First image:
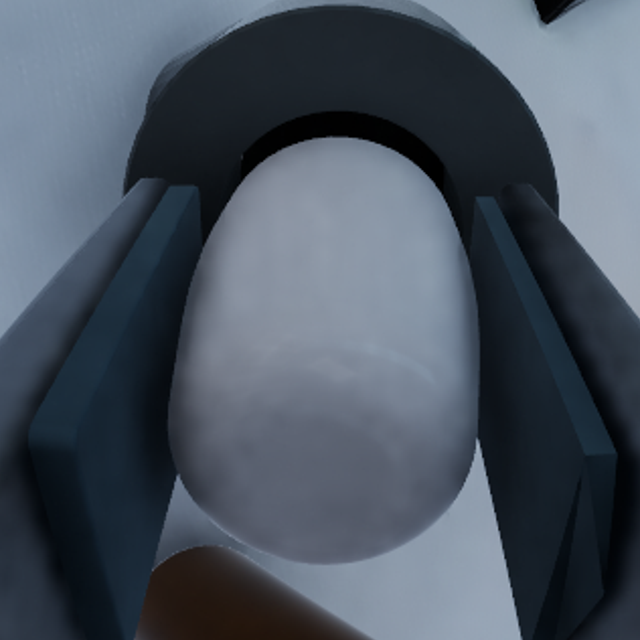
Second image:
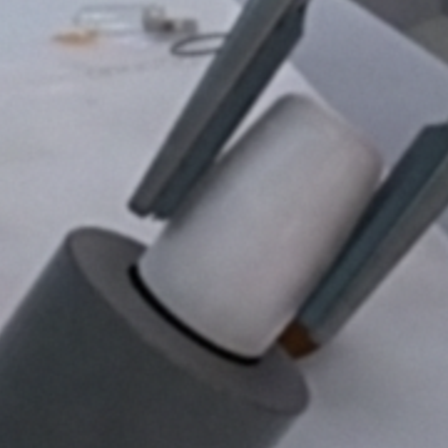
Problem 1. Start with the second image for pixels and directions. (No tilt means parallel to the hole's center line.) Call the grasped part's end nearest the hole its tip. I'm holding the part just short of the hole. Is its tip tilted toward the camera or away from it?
Away from the camera.

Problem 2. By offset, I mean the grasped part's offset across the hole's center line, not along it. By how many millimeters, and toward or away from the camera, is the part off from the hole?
2 mm away from the camera.
